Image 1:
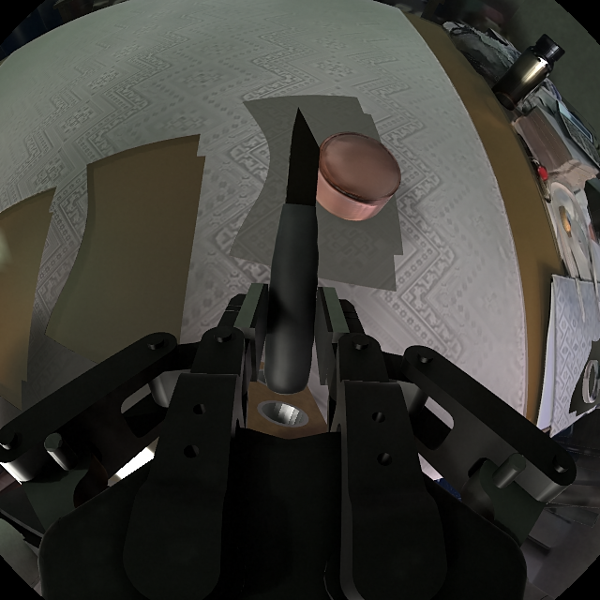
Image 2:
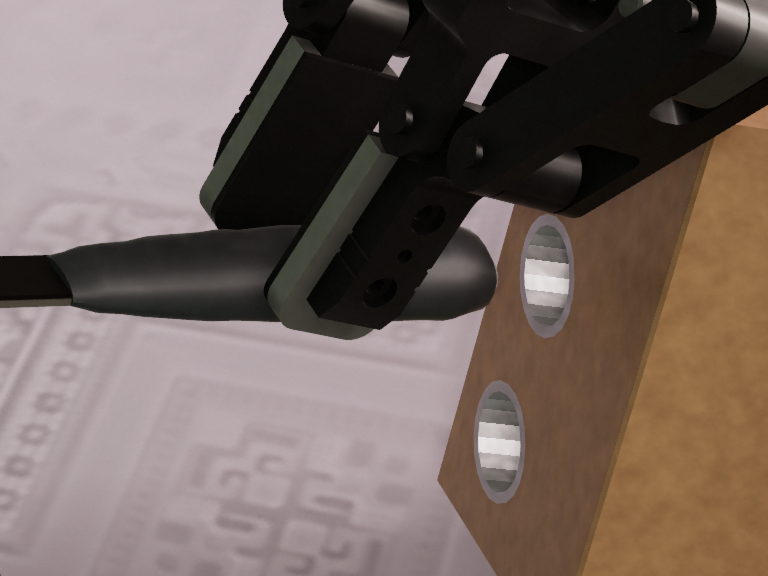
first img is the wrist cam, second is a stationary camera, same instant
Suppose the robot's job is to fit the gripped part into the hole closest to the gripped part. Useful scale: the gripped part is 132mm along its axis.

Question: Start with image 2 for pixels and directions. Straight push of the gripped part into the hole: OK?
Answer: Not yet. Tilt the gripped part's tail end 7° toward the top of the picture and 11° to the far side, pivoting on its leading end. Move the gripped part 3.9 mm to the far side. Then push it straight in.
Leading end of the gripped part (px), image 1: (285, 391)
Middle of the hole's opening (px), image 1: (283, 413)
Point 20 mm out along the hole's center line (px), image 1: (295, 381)
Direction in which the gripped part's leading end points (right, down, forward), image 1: [-0.10, 0.97, 0.21]
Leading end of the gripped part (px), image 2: (482, 268)
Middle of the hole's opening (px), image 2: (546, 275)
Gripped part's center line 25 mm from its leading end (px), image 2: (365, 270)
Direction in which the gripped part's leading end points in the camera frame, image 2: [0.86, -0.02, 0.51]
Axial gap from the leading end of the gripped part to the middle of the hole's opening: 14.5 mm
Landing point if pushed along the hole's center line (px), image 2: (554, 277)
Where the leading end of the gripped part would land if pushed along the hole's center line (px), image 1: (277, 413)
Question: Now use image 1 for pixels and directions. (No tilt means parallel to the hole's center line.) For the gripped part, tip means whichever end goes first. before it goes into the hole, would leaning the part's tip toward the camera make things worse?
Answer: no
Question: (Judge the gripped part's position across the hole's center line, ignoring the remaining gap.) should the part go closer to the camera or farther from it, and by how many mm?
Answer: farther from the camera, 2.6 mm
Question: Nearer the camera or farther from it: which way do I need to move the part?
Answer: Farther from it.
